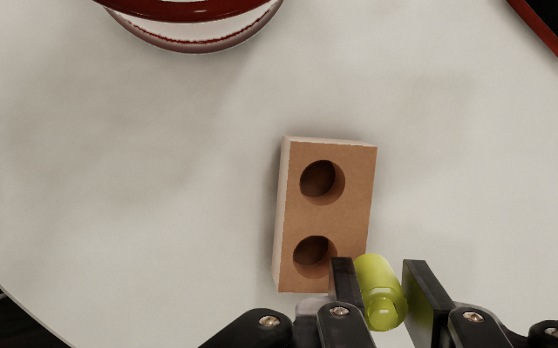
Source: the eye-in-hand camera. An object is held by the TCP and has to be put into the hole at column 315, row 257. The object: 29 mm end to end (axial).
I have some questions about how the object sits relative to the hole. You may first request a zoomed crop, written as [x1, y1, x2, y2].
[250, 178, 420, 348]
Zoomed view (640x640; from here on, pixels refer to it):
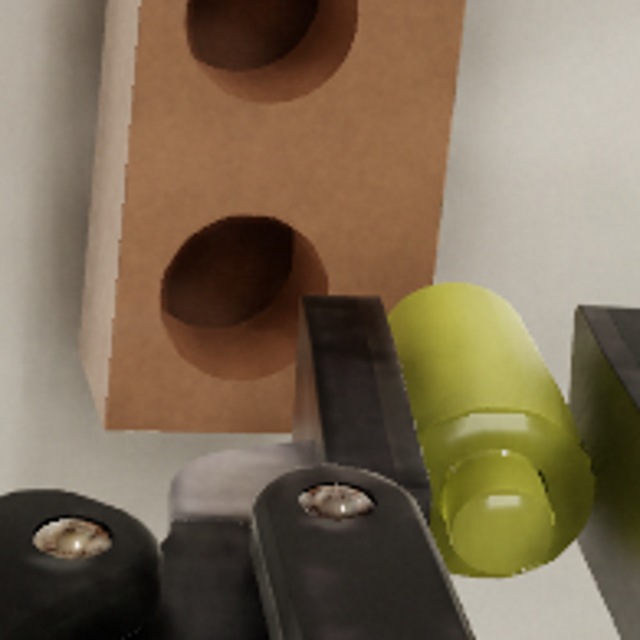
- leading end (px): [450, 348]
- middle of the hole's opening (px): [245, 298]
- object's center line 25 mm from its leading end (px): [494, 504]
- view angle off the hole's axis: 24°
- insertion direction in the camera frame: [-0.14, -0.17, 0.98]
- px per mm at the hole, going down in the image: 8.2
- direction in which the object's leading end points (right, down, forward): [0.03, -0.35, 0.94]
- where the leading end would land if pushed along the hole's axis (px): [371, 257]
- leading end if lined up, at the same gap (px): [304, 396]
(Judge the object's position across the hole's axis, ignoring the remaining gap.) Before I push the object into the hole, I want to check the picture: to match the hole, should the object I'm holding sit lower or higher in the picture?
lower
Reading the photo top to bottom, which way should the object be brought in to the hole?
Toward the bottom
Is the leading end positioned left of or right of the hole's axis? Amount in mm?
right, 15.0 mm
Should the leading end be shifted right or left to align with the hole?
left
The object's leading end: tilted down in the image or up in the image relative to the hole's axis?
up
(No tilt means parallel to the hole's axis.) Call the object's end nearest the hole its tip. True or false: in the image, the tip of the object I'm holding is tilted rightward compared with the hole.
True
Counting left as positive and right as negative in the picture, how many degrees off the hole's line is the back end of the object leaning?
10°
